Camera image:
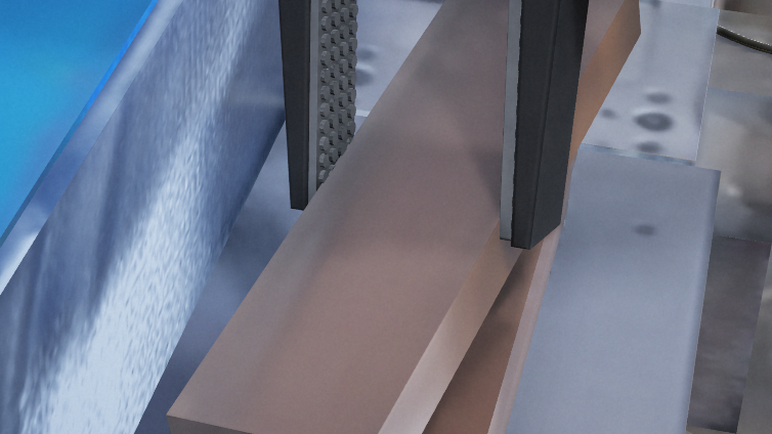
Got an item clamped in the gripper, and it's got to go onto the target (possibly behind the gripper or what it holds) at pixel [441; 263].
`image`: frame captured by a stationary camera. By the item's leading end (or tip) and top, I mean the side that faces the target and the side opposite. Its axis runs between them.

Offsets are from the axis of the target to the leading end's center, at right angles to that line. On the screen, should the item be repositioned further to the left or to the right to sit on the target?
It should be repositioned further to the right.

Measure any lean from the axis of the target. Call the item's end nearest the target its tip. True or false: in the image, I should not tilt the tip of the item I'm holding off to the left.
False

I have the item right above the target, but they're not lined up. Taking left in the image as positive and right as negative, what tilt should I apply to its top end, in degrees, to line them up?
-10°

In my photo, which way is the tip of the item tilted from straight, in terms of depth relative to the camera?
Away from the camera

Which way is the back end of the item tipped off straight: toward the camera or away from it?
The back end is tipped toward the camera.

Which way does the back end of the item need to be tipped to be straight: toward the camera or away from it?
The back end needs to be tipped away from the camera.

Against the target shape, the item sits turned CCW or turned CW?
CW

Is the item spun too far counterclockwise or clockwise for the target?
Clockwise

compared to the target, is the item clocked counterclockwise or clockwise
clockwise

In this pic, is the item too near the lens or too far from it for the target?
Too near

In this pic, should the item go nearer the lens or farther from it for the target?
Farther
